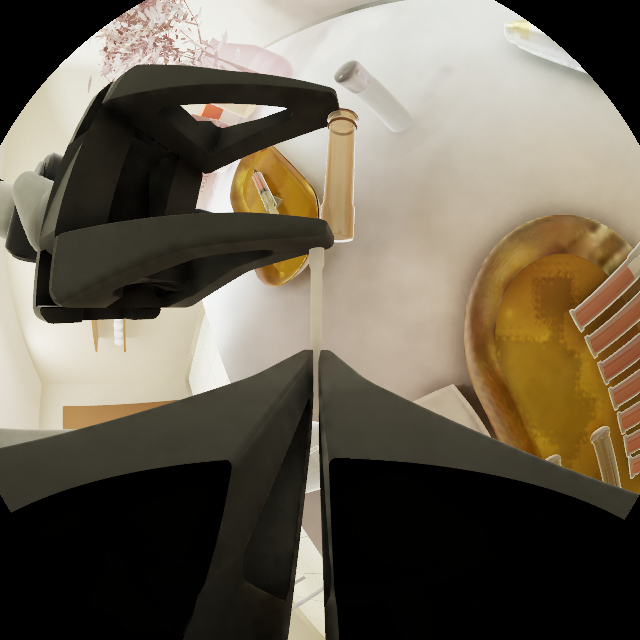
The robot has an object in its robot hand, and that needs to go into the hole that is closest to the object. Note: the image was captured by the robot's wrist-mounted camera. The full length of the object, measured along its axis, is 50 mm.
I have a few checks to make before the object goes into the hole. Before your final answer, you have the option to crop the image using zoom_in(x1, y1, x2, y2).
zoom_in(250, 200, 420, 370)
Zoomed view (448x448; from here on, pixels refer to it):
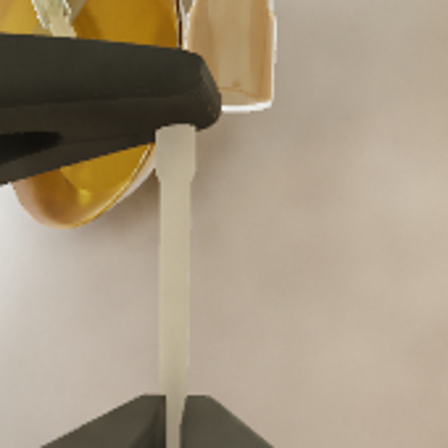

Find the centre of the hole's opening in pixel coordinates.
[226, 98]

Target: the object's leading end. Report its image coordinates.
[175, 122]

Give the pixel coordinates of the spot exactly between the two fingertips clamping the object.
[177, 445]

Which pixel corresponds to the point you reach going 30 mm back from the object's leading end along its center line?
[174, 404]

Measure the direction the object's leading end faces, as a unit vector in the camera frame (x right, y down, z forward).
[0.01, -0.97, -0.25]

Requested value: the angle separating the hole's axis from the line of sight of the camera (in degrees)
75.6°

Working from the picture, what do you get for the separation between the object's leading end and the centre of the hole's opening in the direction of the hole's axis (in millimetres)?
2.7 mm

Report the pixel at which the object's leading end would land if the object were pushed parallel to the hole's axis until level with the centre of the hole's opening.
[176, 97]

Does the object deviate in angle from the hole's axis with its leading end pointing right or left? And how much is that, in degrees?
Left, 0.8°

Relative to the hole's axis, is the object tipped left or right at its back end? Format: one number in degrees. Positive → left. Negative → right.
-0.8

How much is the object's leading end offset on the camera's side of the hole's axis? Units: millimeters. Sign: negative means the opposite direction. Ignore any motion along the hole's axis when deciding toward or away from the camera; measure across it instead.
-0.1

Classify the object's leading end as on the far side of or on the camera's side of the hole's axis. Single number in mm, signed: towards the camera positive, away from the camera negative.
-0.1

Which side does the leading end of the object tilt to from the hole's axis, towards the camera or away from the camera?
Towards

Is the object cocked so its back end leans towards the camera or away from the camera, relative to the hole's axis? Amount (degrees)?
Away, 10.0°
